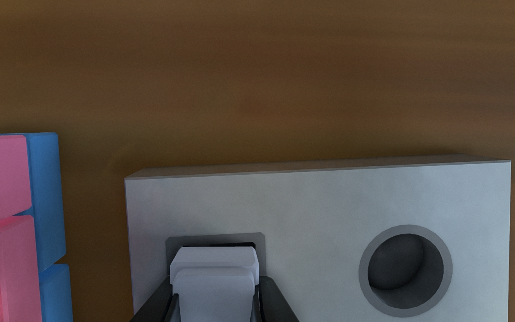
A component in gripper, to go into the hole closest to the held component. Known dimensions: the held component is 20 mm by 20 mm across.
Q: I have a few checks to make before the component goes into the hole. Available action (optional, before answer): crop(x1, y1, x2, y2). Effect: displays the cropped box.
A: crop(130, 152, 300, 322)
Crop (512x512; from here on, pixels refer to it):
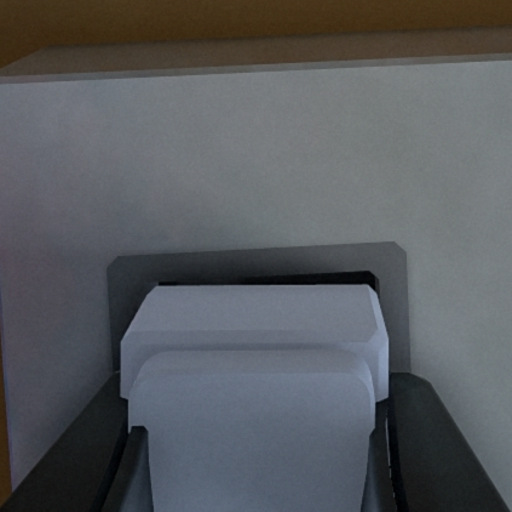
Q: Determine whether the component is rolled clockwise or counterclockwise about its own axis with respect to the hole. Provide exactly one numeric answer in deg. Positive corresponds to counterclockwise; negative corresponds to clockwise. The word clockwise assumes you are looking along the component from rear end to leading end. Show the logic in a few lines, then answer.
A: Across its leading end, its midline runs from (146, 399) to (375, 397)
Matched to the hole, that would run from (146, 406) to (375, 390)
So it's rolled about 3° clockwise
=> -3
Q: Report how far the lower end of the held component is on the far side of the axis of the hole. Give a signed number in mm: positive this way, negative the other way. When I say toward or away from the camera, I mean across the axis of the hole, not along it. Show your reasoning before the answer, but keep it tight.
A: Leading end at (261, 398), hole at (264, 393)
Gap along the axis ≈ 1.8 mm
Pushed straight in, it lands at (262, 390)
Its miss has a component of 3.0 px towards the camera
Scale that way ≈ 10.88 px/mm
Offset = 3.0 / 10.88 = 0.3 mm
=> -0.3
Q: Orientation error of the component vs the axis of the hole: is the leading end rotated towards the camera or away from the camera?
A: away
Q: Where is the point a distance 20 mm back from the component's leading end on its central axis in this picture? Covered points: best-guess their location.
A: (252, 487)
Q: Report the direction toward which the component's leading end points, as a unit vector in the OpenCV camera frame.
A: [-0.07, -0.01, 1.00]
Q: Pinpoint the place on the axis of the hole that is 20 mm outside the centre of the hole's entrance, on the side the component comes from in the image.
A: (250, 503)
